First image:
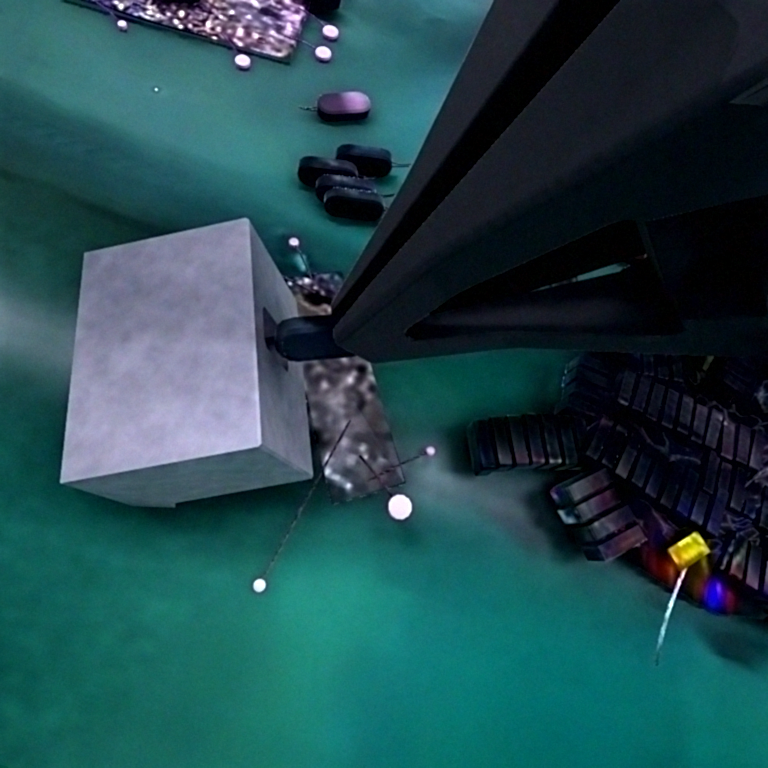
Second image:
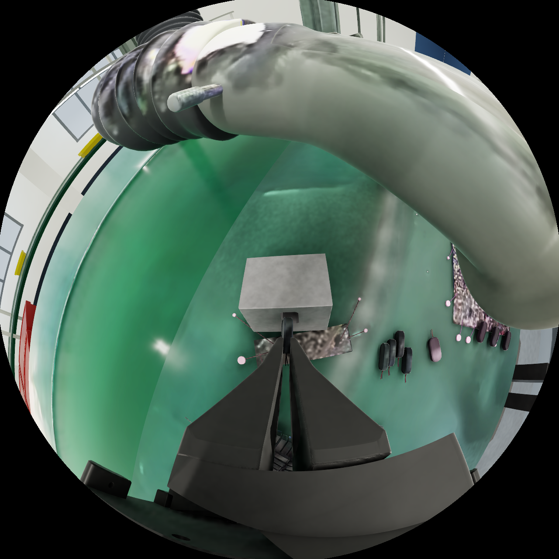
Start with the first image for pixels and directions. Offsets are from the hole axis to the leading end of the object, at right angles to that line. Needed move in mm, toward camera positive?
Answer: -2.6 mm
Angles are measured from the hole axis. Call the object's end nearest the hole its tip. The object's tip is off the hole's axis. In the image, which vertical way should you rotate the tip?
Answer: Down
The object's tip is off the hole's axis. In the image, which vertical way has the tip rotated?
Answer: Up
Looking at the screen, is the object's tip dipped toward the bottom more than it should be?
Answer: No
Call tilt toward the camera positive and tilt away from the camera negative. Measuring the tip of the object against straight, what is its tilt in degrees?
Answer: +9°
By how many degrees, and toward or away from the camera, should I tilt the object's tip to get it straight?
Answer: 9 degrees, away from the camera.
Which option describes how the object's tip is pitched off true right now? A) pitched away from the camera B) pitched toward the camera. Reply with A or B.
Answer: B
